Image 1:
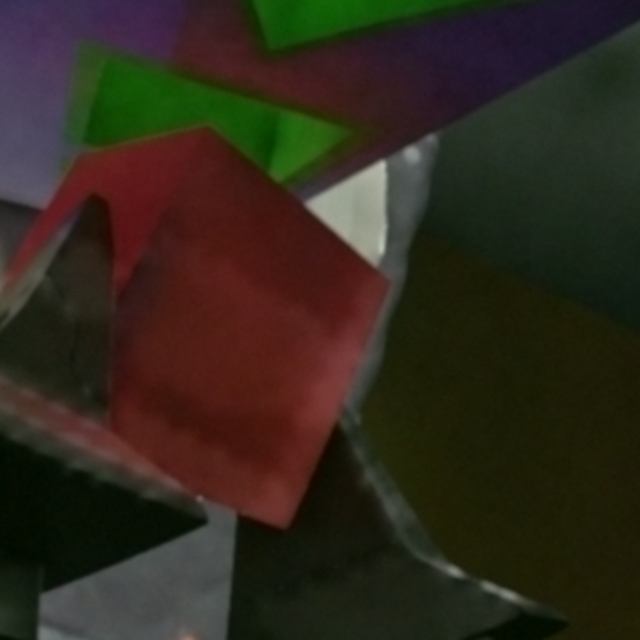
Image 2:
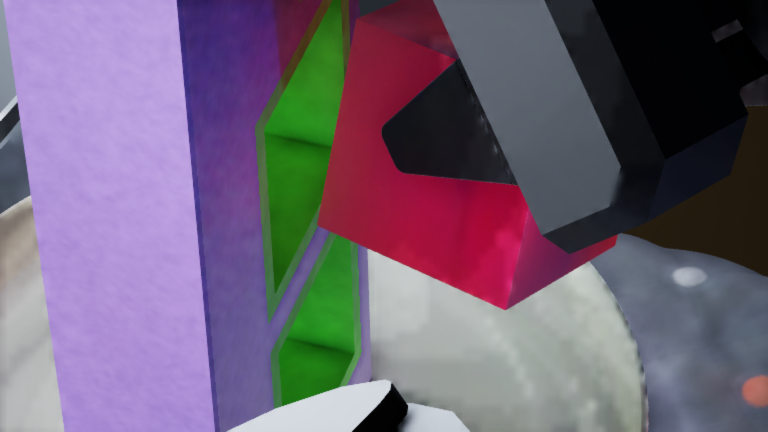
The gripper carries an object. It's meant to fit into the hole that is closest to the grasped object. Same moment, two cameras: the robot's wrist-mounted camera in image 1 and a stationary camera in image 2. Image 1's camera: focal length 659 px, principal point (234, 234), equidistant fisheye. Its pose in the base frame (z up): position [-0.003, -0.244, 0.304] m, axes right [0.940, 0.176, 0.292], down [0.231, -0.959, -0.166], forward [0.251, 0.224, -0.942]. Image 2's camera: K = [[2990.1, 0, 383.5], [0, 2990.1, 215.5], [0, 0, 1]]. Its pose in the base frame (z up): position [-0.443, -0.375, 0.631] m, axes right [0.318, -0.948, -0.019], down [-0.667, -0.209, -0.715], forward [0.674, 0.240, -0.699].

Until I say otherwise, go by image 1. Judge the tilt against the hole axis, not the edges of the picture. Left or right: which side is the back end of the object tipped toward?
Left
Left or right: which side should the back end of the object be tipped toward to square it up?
Right
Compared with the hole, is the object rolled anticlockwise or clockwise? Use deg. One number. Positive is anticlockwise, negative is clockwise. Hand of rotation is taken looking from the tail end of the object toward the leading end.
-22
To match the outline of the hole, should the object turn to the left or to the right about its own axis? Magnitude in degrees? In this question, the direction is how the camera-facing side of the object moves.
Left, 22°
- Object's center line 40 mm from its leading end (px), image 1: (133, 397)
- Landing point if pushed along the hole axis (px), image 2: (313, 78)
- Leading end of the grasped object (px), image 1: (225, 213)
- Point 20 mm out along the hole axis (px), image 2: (390, 158)
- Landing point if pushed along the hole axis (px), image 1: (242, 122)
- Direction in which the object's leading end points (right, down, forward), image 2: [-0.82, -0.37, 0.43]
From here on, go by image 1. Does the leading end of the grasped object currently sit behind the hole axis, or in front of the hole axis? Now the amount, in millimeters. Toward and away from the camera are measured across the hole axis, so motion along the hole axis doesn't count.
In front, 12.6 mm
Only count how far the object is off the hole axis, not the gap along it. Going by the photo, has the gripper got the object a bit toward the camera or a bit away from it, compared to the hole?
A bit toward the camera, 12.6 mm.
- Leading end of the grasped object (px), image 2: (395, 95)
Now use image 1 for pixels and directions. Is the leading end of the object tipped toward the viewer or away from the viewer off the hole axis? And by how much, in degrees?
Away, 4°
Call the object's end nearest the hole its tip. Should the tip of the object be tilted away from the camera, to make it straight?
No
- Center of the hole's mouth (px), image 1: (200, 136)
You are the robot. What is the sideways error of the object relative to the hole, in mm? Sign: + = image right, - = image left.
+8.3 mm
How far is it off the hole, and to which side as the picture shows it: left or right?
8.3 mm to the right
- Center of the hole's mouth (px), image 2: (307, 140)
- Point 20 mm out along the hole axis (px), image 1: (182, 222)
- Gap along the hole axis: 19.5 mm
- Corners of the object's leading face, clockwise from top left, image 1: (76, 153), (210, 121), (394, 281), (235, 268)
